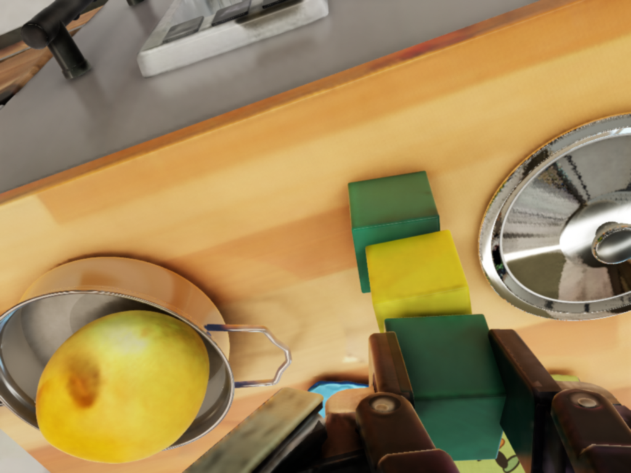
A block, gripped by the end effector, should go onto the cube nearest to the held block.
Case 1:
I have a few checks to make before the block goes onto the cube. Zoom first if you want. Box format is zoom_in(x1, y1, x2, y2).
zoom_in(280, 200, 520, 440)
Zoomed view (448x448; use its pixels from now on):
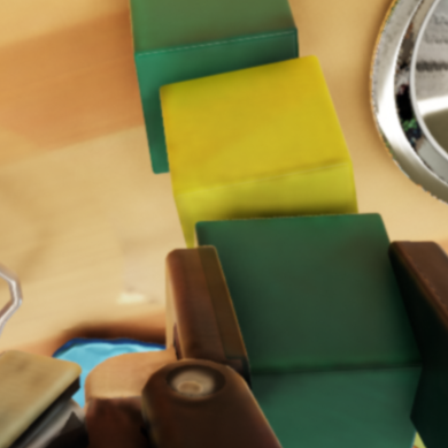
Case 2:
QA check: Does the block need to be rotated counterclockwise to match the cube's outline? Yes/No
Yes
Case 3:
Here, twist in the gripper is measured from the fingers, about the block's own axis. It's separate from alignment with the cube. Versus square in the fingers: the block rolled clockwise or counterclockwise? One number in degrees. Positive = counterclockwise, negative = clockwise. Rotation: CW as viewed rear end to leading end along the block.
0.6
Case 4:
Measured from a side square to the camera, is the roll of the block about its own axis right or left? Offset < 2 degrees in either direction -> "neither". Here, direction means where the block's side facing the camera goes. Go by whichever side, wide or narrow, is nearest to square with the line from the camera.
Right
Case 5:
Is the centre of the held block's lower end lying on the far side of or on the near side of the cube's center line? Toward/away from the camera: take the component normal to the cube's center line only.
Far side
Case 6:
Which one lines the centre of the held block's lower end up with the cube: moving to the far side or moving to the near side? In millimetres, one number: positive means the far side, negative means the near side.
-2.7
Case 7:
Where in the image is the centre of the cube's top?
(275,246)
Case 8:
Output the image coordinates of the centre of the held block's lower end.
(281,278)
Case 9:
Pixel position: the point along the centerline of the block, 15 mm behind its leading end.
(298,352)
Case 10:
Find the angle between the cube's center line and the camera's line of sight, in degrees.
47.0
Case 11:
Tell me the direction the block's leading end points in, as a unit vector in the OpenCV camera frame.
[-0.02, -0.60, 0.80]
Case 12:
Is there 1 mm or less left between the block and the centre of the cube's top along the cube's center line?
No
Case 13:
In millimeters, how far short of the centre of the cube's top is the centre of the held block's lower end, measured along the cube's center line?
4.7 mm
